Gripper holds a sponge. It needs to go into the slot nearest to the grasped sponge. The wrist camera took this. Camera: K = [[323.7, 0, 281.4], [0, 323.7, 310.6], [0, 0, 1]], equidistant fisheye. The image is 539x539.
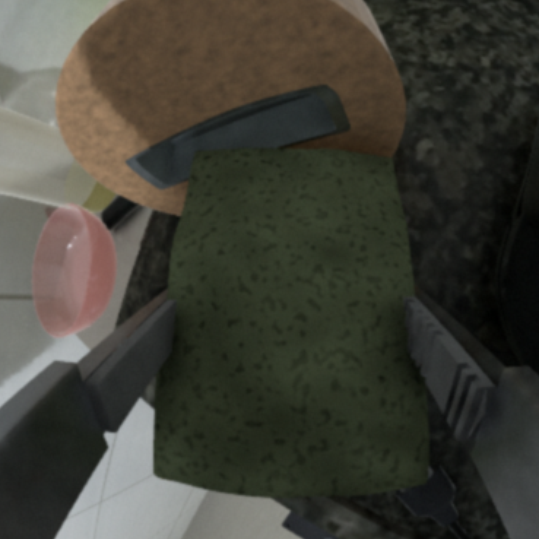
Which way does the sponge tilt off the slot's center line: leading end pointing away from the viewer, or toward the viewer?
away
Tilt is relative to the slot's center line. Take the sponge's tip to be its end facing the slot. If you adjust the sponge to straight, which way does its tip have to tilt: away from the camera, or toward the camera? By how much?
Toward the camera, 3 degrees
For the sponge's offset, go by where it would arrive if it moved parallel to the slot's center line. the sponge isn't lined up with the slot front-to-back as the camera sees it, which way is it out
back, away from the camera
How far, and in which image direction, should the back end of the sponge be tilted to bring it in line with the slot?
2° to the right
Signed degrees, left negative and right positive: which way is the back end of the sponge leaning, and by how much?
-2°
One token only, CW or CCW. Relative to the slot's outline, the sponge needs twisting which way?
CCW
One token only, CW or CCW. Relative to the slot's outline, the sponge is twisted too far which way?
CW
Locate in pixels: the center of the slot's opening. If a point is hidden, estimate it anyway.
[226, 141]
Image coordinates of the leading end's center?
[292, 162]
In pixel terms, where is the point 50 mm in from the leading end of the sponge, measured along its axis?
[291, 287]
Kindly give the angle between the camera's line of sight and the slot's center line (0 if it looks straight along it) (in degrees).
48°
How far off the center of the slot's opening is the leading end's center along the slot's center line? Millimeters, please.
3.9 mm
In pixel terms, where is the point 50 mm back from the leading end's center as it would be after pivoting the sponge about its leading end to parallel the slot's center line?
[296, 290]
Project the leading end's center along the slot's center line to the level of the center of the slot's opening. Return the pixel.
[292, 154]
